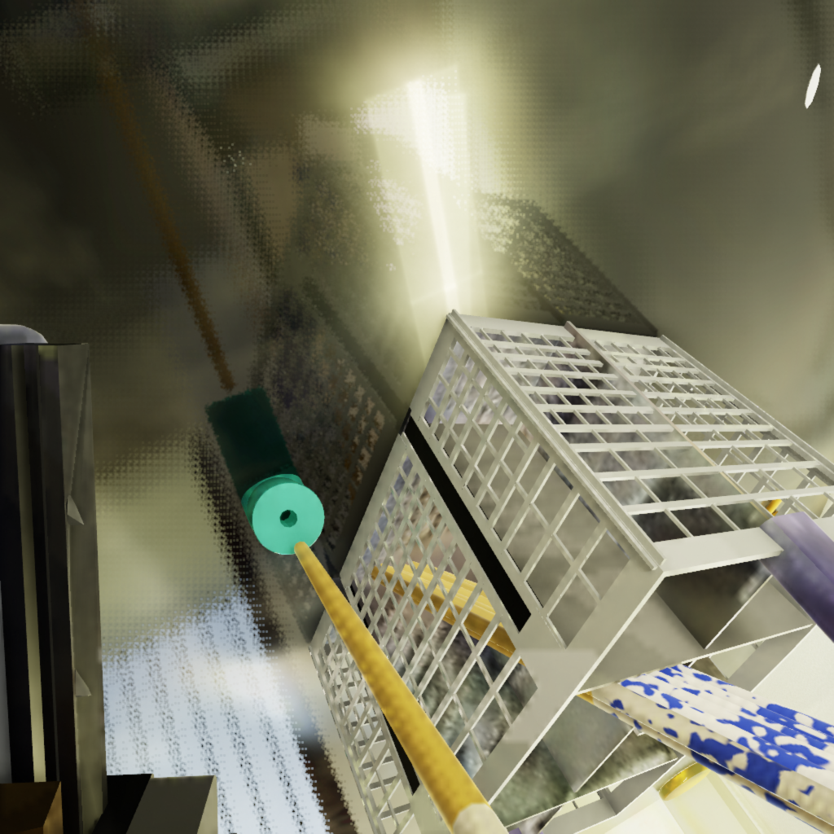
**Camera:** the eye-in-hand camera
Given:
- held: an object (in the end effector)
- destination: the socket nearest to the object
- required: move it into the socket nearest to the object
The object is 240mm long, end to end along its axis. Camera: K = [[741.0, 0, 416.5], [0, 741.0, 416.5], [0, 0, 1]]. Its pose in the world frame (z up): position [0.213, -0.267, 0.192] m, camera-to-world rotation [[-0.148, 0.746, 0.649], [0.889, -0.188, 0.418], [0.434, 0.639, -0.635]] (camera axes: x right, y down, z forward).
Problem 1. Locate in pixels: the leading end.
(300, 547)
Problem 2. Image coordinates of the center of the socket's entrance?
(288, 518)
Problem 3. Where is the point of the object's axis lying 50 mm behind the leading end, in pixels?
(333, 599)
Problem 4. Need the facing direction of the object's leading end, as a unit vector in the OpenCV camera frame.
[-0.33, -0.12, 0.94]
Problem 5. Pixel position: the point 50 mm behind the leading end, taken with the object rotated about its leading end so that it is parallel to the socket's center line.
(322, 573)
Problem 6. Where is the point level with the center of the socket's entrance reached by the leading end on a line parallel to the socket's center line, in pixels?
(299, 545)
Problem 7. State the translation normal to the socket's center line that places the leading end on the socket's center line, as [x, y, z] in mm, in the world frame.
[-7.0, -1.6, -7.1]
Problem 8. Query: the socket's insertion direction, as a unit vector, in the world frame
[0.68, 0.16, -0.71]
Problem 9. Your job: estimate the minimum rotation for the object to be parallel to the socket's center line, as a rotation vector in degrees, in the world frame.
[2, -9, 0]
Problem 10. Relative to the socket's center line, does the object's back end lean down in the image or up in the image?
down
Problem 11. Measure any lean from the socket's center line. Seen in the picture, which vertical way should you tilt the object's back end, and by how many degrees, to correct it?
Up, 8.5°
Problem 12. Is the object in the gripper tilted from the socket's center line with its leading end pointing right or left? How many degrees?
left, 3.5 deg
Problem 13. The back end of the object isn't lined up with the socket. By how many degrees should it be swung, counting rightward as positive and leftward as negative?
-3.5°
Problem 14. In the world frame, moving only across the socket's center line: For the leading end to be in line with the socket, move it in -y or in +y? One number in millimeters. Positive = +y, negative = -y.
-2
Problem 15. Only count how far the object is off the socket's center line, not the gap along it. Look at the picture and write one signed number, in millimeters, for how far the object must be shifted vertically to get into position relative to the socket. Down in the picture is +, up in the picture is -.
-9 mm
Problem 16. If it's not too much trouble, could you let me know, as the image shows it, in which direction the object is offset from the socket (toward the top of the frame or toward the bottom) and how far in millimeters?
Toward the bottom of the frame, 9 mm
